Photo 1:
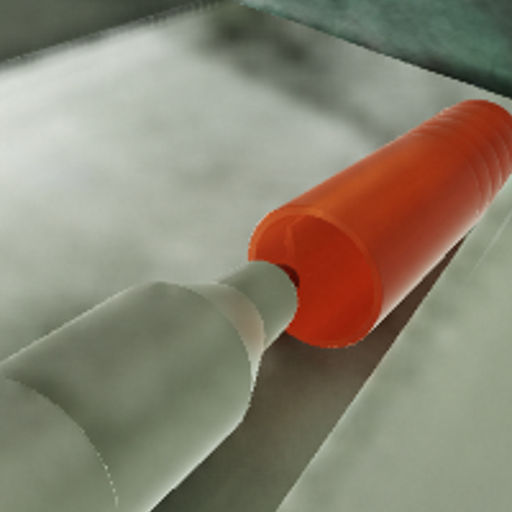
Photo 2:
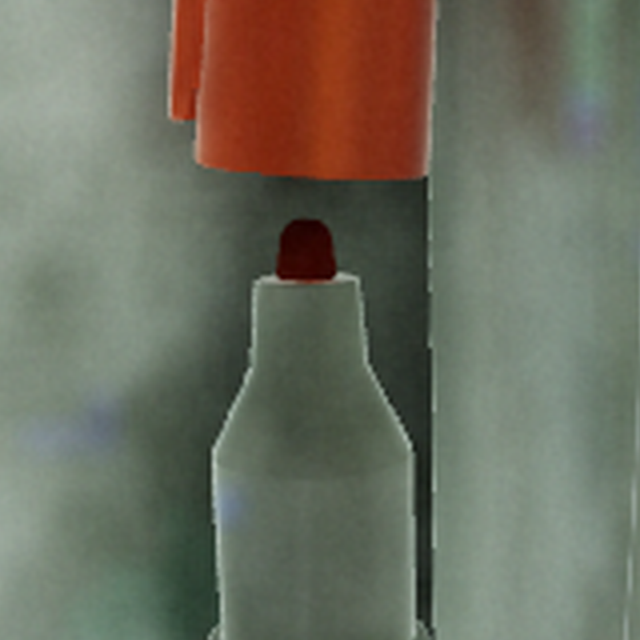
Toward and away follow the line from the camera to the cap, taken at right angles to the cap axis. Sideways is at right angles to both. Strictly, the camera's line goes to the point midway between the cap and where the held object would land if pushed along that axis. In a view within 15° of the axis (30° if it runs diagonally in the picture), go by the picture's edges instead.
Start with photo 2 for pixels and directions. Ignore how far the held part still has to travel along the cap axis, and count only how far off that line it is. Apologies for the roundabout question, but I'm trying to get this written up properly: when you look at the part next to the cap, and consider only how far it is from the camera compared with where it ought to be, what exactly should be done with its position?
Move it farther from the camera

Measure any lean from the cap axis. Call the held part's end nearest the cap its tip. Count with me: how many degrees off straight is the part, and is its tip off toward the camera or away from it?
4 degrees, away from the camera.

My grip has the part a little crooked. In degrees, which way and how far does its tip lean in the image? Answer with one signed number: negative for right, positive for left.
5°

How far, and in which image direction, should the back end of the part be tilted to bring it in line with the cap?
5° to the left
